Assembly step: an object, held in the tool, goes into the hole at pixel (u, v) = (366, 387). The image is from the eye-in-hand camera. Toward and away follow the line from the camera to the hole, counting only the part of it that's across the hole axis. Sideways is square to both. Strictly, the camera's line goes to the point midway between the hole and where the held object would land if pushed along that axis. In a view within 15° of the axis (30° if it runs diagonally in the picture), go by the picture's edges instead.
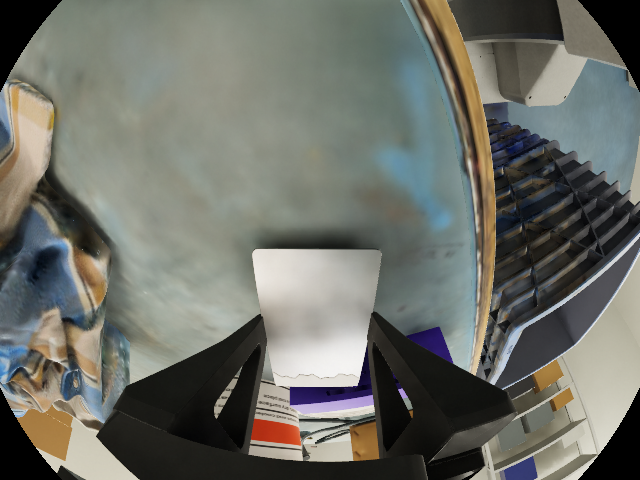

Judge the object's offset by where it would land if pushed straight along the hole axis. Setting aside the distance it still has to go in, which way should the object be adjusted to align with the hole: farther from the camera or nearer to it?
Nearer
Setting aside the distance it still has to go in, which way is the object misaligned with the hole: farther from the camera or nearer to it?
Farther
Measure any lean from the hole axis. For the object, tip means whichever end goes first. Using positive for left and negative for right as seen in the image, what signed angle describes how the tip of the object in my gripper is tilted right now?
18.4°
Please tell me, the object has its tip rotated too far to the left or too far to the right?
Too far to the left.
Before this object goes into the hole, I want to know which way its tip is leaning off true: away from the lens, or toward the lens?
Toward the lens
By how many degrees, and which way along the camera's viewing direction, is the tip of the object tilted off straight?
7.8° toward the camera
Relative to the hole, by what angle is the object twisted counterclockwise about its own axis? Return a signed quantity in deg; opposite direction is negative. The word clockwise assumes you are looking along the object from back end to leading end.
-1.3
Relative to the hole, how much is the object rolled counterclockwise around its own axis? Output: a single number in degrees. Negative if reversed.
-1.3
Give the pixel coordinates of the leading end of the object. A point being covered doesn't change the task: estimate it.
(316, 386)
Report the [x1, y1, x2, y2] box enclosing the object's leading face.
[275, 383, 357, 386]
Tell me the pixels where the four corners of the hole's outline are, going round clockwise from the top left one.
(325, 391), (407, 375), (408, 380), (326, 395)
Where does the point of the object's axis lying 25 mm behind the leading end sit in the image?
(316, 362)
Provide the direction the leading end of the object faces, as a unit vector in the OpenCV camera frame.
[-0.01, 0.92, 0.40]
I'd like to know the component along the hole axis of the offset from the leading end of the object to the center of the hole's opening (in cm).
0.98 cm
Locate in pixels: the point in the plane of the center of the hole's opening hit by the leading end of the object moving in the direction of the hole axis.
(320, 390)
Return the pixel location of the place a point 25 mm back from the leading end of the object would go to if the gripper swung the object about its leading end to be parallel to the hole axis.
(305, 372)
